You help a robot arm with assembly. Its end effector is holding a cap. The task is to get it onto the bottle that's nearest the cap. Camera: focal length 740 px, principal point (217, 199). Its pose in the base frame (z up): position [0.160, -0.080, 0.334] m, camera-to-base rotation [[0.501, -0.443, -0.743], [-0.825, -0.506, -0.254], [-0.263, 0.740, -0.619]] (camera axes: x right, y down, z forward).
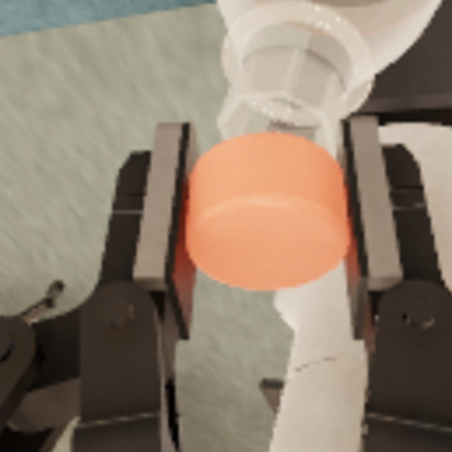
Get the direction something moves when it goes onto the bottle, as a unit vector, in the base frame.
[0.00, 0.00, -1.00]
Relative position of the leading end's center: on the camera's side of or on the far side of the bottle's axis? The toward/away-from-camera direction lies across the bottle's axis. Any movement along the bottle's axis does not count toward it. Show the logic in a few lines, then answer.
Leading end at (266, 179), bottle at (275, 136)
Gap along the axis ≈ 8.5 mm
Pushed straight on, it lands at (275, 149)
Its miss has a component of 12.2 px away from the camera
Scale that way ≈ 3.51 px/mm
Offset = 12.2 / 3.51 = 3.5 mm
=> far side
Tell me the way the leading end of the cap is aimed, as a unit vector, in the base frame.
[-0.09, 0.22, -0.97]
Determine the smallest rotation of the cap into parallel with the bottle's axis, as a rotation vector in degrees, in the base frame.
[-13, -5, 0]
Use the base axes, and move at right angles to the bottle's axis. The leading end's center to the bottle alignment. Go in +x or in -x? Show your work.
Move right ≈ -0.7 mm, along [0.39, -0.92, 0.00]
Move away from the camera ≈ -3.5 mm, along [-0.92, -0.39, 0.00]
x: -0.7 × 0.39 + -3.5 × -0.92 = 2.9 mm
=> +x
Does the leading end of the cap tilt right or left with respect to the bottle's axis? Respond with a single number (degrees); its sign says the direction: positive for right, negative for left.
-14
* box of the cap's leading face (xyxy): [190, 128, 342, 223]
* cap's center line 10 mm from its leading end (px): (266, 221)
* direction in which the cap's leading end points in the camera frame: [0.03, -0.79, 0.61]
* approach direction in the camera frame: [0.26, -0.74, 0.62]
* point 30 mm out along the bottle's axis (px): (238, 256)
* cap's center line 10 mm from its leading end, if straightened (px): (254, 219)
